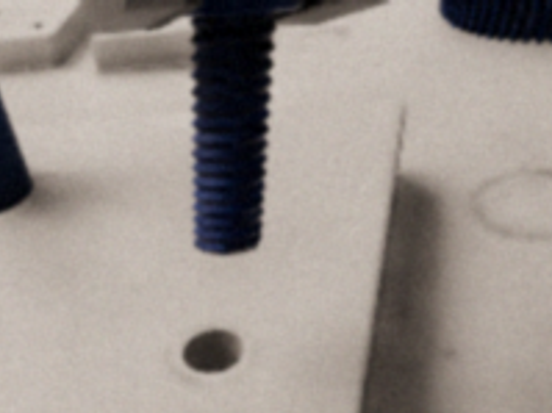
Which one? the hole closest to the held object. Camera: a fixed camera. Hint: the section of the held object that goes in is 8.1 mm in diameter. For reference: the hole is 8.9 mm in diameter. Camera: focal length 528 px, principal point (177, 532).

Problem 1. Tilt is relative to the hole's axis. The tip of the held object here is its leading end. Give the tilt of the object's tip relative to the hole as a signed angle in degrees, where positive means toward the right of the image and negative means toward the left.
-7°

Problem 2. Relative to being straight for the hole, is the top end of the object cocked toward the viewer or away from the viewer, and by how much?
Away from the viewer, 13°

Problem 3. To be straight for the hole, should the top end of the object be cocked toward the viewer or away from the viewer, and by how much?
Toward the viewer, 13°

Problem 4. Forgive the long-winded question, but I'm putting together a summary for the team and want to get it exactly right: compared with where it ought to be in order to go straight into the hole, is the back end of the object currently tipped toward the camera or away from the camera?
Away

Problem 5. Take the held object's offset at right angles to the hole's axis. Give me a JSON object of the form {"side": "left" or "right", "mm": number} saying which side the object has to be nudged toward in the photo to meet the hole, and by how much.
{"side": "left", "mm": 3}
